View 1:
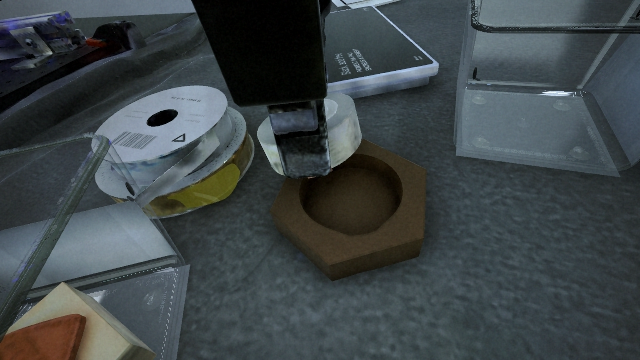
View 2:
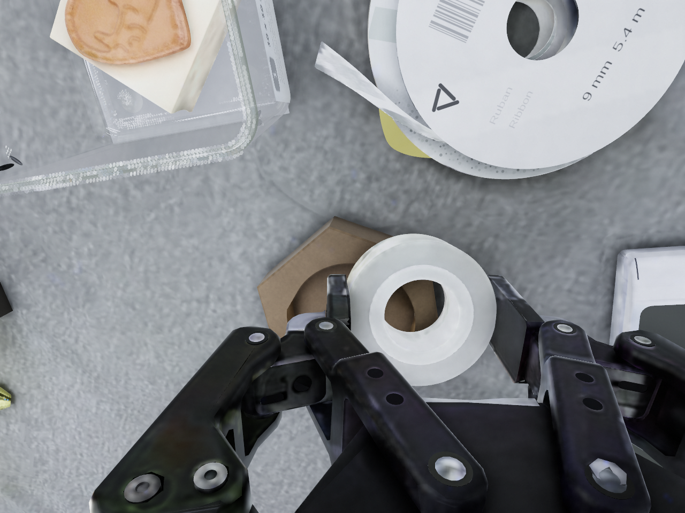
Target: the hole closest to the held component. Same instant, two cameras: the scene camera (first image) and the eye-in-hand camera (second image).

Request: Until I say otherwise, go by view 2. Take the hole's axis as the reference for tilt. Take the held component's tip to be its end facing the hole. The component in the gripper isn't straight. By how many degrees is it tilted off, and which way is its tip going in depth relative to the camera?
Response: 11°, tip away from the camera

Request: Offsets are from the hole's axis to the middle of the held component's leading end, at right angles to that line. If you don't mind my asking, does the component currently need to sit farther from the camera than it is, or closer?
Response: farther

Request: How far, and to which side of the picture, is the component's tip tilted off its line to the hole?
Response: 8° to the left

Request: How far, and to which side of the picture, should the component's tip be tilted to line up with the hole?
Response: 8° to the right

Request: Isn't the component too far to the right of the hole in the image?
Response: Yes

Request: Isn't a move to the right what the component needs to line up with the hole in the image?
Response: No

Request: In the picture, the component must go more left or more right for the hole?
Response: More left
